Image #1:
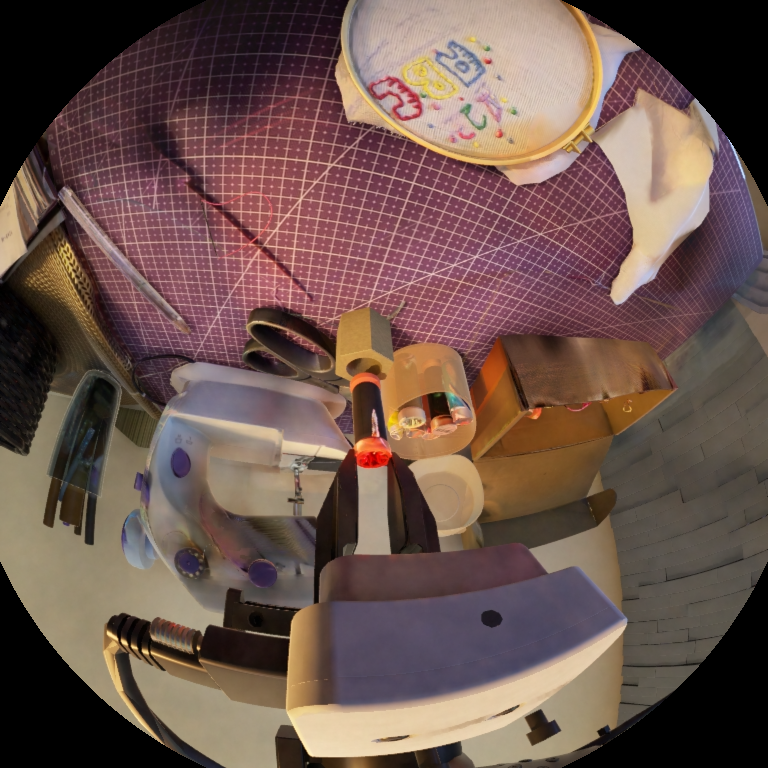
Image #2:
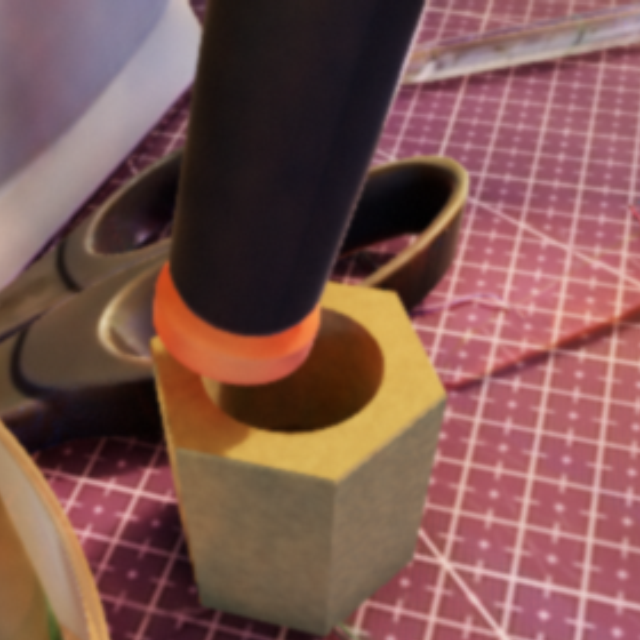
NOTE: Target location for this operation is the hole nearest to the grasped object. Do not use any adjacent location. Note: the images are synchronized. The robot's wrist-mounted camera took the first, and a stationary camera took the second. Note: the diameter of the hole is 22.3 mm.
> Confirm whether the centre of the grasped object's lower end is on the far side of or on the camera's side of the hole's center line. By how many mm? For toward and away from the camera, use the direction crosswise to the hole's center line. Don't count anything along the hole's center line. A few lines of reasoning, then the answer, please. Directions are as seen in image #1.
Image #1: leading end at [365, 383], hole at [364, 368]
Image #2: leading end at [233, 324], hole at [292, 364]
Let g be the gap along the axis, d the offset away from image #1's camera, and s the offset to the right in image #1
s ≈ 0.3 mm
In image #1 it looks 9.4 mm out along the axis: 0.81 g + 0.58 d = 9.4
In image #2 it looks -6.8 mm across the axis (right is positive): -1.0 d - 0.02 s = -6.8
Solving: g = 6.7 mm, d = 6.8 mm
So: Far side, 6.8 mm
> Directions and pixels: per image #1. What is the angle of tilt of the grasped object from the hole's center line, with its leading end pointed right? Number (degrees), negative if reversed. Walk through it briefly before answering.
Leading end at [365, 383]
50 mm back along its center line: [372, 451]
If it were straight, that would be at [368, 461]
The difference has a component of 3.8 px right
At about 1.91 px/mm, that's 3.8 / 1.91 = 2.0 mm
Its rear end leans asin(2.0 / 50) = 2° that way, so its leading end points left
So: -2
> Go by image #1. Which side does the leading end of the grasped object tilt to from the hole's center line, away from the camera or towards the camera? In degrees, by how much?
Away, 14°
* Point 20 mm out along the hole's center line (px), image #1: [365, 396]
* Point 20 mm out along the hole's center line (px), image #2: [292, 221]
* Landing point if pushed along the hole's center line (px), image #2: [236, 366]
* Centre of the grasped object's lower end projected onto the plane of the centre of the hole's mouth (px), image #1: [364, 374]
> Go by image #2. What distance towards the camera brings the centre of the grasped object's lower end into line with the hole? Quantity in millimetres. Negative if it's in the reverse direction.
0.2
